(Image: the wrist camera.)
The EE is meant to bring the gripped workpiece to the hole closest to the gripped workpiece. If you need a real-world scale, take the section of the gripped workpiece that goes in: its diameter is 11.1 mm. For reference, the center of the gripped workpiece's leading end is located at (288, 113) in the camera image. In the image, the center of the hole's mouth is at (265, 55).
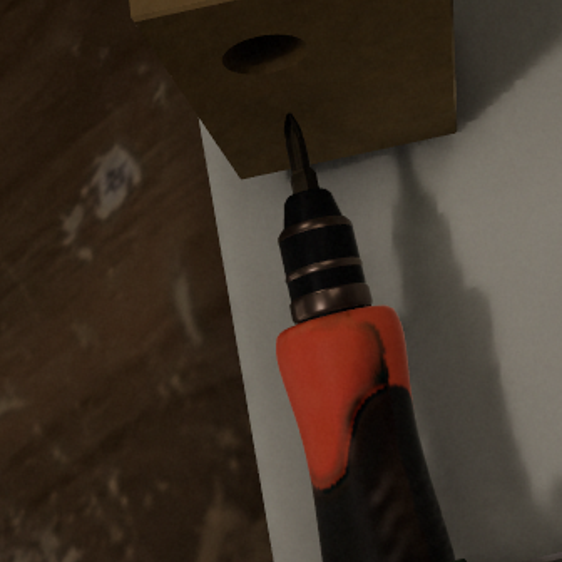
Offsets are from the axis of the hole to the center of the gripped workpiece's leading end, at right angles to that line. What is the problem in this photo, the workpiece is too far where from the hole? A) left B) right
B
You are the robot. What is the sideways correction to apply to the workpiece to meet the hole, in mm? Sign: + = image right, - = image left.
-1.9 mm
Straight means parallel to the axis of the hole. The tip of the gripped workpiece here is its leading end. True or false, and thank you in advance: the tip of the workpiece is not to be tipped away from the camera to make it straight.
False
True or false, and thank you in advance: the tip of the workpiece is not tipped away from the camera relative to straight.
True
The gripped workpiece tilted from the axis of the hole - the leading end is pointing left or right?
left
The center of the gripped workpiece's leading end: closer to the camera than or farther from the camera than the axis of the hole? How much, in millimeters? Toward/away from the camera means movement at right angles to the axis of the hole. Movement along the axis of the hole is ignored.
farther, 18.6 mm
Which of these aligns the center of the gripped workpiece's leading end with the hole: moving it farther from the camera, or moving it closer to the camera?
closer
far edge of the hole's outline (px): (268, 73)
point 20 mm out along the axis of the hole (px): (288, 194)
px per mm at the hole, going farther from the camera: 3.2
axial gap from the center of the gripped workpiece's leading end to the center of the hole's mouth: 1.4 mm
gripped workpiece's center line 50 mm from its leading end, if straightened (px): (349, 466)
